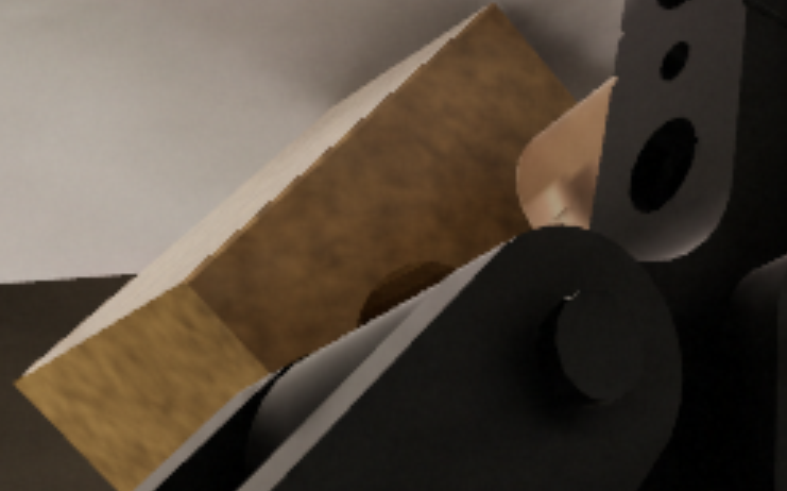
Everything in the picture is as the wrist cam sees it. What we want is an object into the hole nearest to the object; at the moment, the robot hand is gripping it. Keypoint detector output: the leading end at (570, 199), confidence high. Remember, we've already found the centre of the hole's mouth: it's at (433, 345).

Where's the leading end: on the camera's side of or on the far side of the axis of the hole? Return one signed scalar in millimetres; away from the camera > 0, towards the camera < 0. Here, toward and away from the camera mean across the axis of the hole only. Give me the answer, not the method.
15.2

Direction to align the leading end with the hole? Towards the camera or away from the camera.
towards

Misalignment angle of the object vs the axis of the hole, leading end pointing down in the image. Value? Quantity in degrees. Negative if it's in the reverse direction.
7

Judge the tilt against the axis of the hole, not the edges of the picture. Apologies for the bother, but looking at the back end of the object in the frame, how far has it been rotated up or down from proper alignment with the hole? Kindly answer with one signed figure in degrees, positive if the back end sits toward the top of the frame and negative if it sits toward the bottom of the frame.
+7°

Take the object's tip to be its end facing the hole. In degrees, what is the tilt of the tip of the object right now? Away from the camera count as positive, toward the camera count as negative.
-6°

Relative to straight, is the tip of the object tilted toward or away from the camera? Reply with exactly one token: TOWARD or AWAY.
TOWARD

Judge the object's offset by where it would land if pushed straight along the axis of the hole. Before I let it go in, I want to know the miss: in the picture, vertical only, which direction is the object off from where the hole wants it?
Up

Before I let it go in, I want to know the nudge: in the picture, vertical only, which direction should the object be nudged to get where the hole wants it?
Down

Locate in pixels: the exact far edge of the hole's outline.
(497, 312)

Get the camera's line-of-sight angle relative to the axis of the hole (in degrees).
35°

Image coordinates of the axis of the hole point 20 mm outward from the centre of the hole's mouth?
(572, 281)

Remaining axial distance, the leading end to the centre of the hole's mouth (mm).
6.6 mm

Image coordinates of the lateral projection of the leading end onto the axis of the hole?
(476, 325)

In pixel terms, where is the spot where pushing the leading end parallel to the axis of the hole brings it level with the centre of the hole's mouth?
(529, 221)
